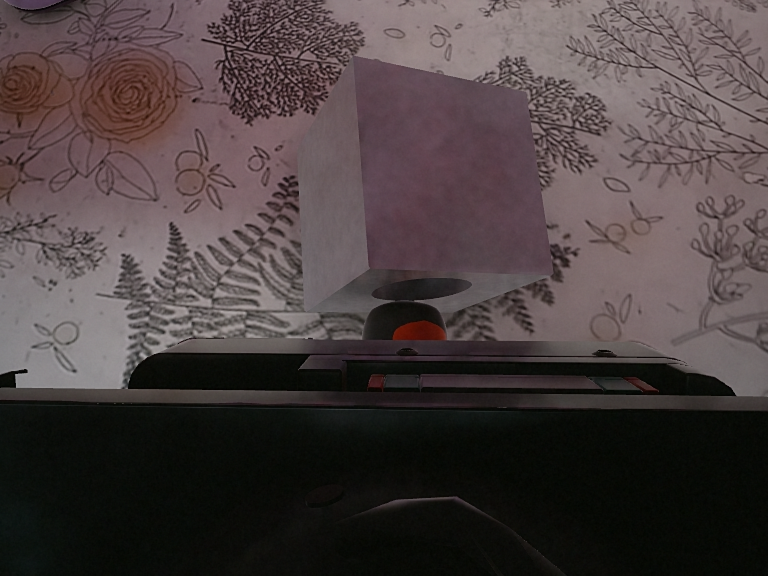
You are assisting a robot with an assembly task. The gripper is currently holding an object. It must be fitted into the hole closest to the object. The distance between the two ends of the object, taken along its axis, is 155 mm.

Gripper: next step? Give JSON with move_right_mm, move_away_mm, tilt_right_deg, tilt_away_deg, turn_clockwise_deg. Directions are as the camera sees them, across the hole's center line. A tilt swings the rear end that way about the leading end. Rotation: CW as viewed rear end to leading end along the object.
{"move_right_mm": 4.9, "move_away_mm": -2.4, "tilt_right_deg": 4, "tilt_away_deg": 2, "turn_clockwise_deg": 0}

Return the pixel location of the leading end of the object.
(403, 302)

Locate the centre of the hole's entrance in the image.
(421, 290)

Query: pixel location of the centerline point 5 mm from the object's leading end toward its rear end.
(404, 321)

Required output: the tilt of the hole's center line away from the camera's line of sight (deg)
78

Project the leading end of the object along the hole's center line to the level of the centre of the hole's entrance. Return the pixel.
(403, 293)

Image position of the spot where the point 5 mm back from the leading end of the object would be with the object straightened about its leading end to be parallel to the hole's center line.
(405, 321)

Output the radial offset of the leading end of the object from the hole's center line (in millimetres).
5.5
